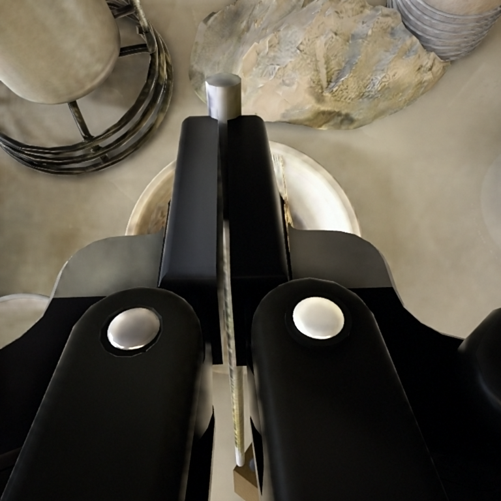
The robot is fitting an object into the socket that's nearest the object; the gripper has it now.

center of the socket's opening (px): (255, 464)
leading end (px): (240, 462)
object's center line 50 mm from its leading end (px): (239, 428)
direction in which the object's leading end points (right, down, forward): [-0.01, 0.70, 0.72]
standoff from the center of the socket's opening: 4.9 mm
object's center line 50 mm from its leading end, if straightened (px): (239, 421)
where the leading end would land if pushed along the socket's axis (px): (240, 465)
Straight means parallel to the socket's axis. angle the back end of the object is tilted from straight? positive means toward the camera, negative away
+4°
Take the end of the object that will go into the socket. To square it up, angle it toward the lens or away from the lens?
Toward the lens
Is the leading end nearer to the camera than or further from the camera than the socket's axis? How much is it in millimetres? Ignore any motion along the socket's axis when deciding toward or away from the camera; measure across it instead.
nearer, 0.5 mm
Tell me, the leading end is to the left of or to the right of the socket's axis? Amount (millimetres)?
left, 8.1 mm
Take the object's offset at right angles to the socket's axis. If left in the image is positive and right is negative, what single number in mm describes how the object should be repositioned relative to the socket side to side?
-8.1 mm
